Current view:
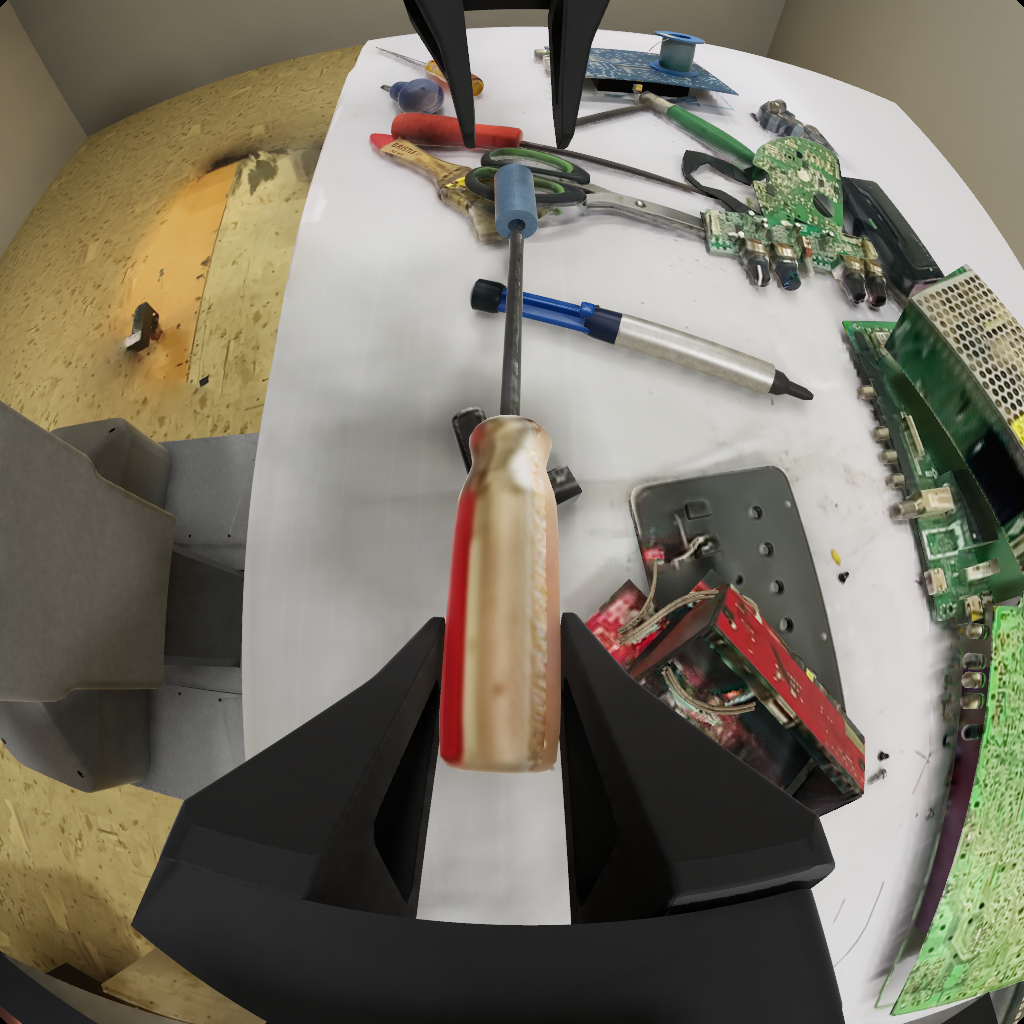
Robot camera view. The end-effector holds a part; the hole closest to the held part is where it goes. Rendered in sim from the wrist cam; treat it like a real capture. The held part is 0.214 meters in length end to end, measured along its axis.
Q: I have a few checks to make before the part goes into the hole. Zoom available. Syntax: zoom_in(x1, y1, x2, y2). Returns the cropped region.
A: zoom_in(460, 180, 560, 280)
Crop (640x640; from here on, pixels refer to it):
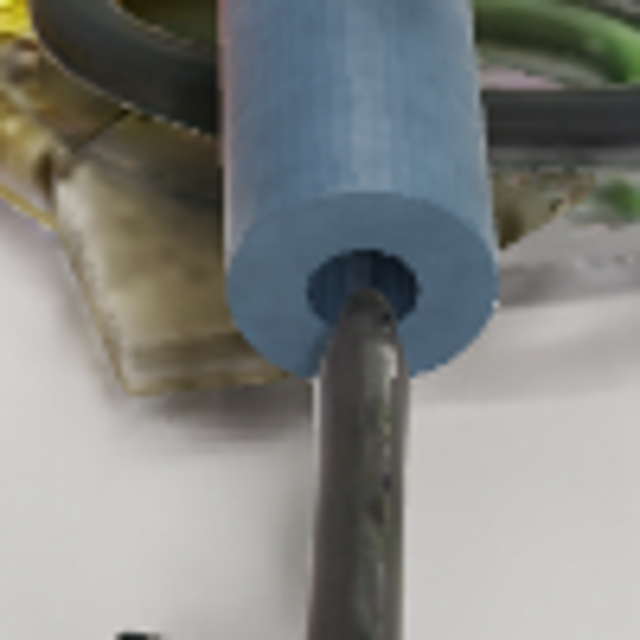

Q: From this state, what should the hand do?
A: Swing the part's rear end 2.9° right and 13.1° to the far side, pivoting on its leading end. Then push it straight in.
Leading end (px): (367, 306)
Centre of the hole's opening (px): (363, 291)
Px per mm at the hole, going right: 13.9
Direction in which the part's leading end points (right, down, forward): [0.03, -0.87, 0.49]
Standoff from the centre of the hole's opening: 2.3 mm
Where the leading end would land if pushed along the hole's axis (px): (366, 286)
